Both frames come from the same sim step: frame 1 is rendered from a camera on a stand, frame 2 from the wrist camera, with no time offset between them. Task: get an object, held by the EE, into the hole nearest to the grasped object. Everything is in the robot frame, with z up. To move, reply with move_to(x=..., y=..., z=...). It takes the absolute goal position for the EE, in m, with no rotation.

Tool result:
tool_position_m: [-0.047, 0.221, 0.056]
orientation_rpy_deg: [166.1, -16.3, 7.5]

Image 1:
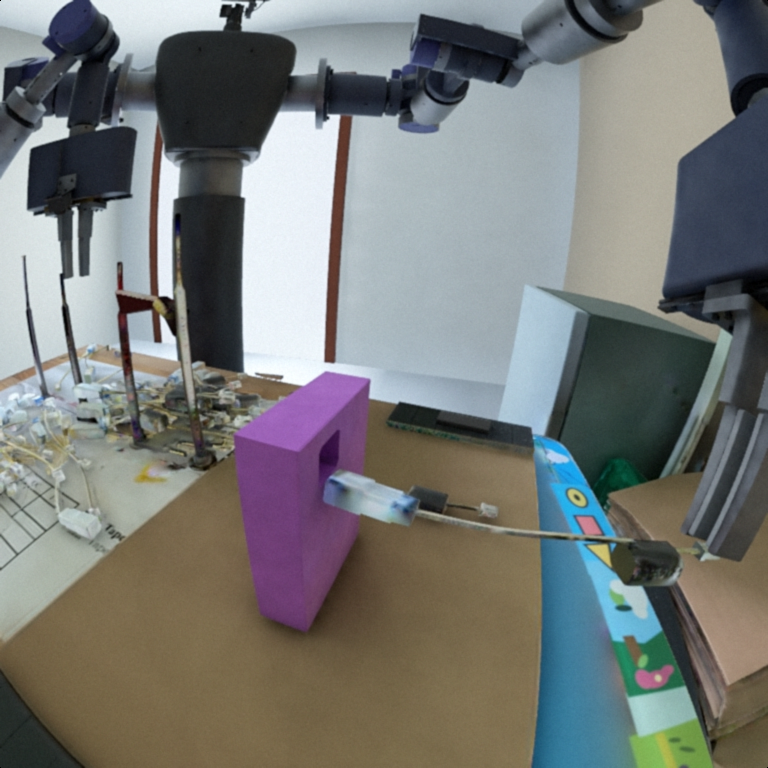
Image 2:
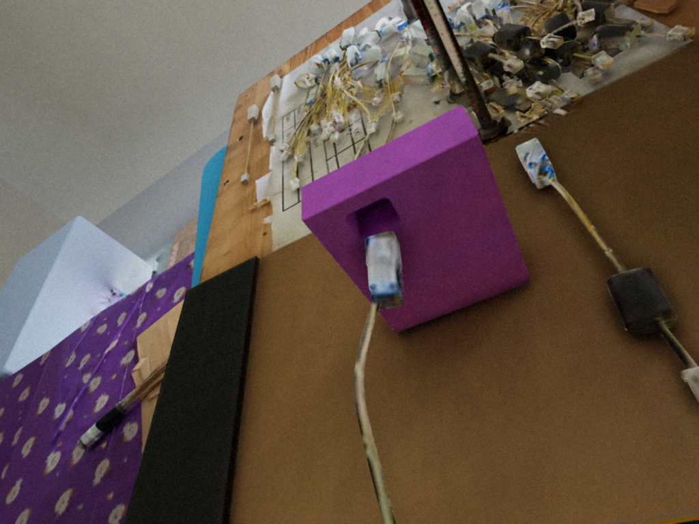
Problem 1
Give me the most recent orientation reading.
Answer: [166.1, -16.3, 7.5]
